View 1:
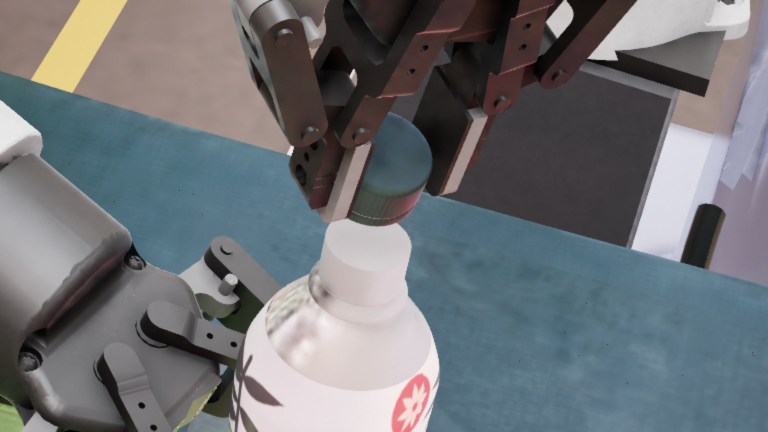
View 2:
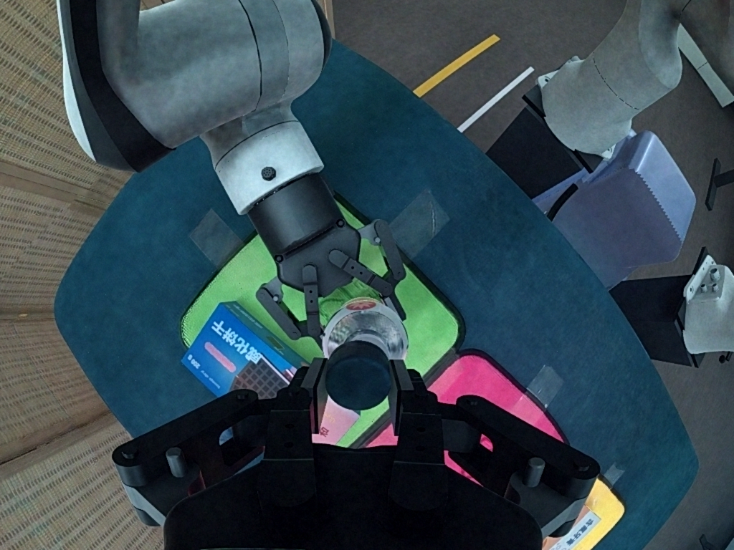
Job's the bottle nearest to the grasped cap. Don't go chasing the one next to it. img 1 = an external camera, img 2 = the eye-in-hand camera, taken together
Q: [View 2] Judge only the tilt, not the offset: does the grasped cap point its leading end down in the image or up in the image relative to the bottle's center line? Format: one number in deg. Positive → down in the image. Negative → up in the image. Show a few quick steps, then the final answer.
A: Leading end at (358, 367)
10 mm back along its center line: (358, 377)
If it were straight, that would be at (358, 372)
The difference has a component of 6.0 px down in the image
At about 1.99 px/mm, that's 6.0 / 1.99 = 3.0 mm
Its tail end leans asin(3.0 / 10) = 17° that way, so its leading end points up in the image
Final answer: -17
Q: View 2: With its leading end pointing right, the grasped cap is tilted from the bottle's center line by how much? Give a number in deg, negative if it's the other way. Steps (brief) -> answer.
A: Leading end at (358, 367)
10 mm back along its center line: (358, 377)
If it were straight, that would be at (358, 372)
The difference has a component of 0.3 px left
At about 2.09 px/mm, that's 0.3 / 2.09 = 0.1 mm
Its tail end leans asin(0.1 / 10) = 1° that way, so its leading end points right
Final answer: +1
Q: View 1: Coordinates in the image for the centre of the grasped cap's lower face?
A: (367, 182)
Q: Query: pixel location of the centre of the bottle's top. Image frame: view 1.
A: (368, 240)
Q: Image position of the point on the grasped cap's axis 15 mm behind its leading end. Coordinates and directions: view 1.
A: (382, 155)
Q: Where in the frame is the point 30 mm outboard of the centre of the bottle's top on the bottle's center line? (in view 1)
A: (384, 166)
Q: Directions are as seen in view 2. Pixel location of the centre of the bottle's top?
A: (366, 359)
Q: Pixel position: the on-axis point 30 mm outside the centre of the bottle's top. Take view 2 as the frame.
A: (367, 371)
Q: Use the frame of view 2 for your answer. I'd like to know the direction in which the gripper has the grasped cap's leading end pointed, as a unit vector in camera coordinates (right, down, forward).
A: [-0.01, -0.24, 0.97]
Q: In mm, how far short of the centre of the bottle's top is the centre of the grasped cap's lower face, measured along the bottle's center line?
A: 24.4 mm
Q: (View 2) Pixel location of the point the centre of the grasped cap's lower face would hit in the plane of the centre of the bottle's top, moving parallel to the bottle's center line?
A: (358, 358)
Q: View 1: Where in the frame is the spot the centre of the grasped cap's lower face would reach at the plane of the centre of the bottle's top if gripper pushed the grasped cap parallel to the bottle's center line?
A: (355, 242)
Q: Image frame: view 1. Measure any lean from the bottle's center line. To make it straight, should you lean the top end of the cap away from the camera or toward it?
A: away
